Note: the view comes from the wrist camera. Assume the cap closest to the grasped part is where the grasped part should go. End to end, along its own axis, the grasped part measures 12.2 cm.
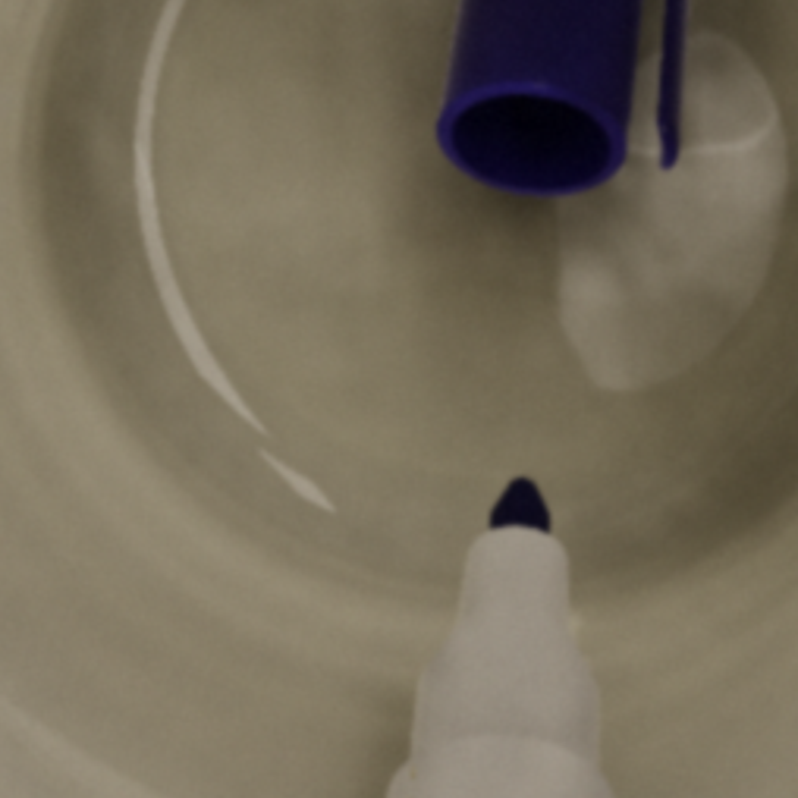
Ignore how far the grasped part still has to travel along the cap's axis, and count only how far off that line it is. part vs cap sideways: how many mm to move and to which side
3 mm, left

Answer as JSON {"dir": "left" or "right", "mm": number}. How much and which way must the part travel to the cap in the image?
{"dir": "left", "mm": 3}

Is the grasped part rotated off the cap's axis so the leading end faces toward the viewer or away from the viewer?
Away

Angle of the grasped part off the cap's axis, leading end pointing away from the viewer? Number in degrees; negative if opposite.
14

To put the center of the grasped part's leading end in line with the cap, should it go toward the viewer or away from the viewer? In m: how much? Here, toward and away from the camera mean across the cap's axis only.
0.003 m away

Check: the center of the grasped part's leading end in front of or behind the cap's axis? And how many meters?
0.003 m in front

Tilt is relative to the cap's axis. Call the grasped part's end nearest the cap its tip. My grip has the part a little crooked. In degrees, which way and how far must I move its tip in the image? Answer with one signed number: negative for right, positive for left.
-3°

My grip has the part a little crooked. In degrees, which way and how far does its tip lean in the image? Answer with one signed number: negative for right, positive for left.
3°

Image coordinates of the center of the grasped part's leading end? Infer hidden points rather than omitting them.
(522, 481)

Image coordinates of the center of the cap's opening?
(531, 143)

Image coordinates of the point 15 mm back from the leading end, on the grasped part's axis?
(512, 643)

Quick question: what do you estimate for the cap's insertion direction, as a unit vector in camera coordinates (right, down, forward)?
[0.10, -0.78, 0.62]

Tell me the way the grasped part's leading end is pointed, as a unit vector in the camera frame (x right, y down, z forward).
[0.02, -0.61, 0.79]

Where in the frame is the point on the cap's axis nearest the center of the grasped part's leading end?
(480, 498)

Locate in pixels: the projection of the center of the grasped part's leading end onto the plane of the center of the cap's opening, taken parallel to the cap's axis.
(569, 123)
